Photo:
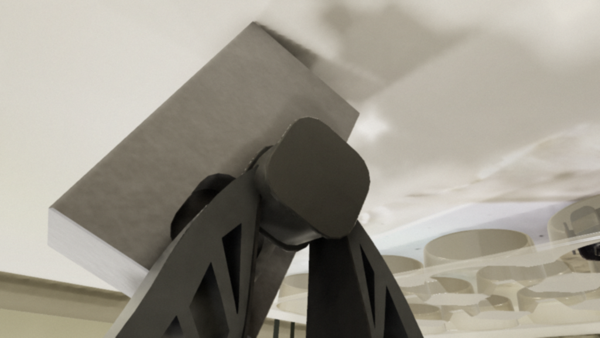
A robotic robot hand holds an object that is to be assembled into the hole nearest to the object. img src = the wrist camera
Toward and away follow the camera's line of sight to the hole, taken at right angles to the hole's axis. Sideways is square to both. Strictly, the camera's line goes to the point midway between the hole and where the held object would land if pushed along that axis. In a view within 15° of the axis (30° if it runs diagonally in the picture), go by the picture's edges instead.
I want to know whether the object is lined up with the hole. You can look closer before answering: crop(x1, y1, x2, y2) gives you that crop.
crop(80, 38, 380, 338)
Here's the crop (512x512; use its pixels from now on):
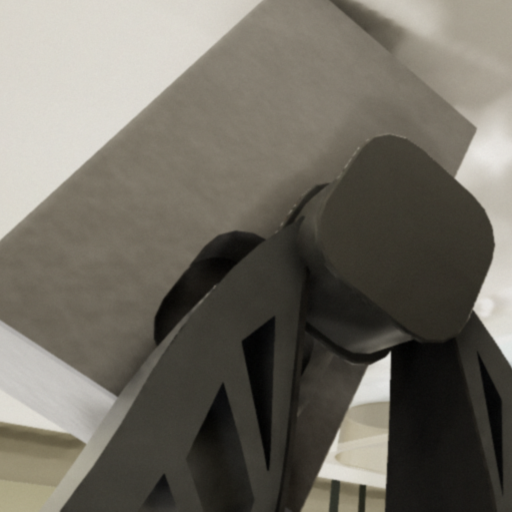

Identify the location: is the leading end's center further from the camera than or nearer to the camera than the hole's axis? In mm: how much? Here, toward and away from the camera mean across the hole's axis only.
further, 10.8 mm

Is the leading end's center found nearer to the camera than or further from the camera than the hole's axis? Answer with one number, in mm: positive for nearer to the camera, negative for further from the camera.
-10.8

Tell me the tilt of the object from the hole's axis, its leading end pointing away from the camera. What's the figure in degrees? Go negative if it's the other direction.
4

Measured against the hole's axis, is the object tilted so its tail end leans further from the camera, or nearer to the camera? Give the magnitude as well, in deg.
nearer, 4 degrees

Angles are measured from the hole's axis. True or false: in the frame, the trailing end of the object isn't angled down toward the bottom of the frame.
False

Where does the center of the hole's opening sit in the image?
(256, 322)

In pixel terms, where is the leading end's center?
(343, 272)

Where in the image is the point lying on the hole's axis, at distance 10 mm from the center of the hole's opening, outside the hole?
(280, 304)

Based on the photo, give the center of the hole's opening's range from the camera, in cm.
11.2 cm

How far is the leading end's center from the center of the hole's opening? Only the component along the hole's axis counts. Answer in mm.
14.2 mm

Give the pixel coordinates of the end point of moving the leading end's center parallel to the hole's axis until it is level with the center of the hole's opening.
(306, 300)

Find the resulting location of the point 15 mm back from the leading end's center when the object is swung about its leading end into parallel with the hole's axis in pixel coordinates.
(391, 236)
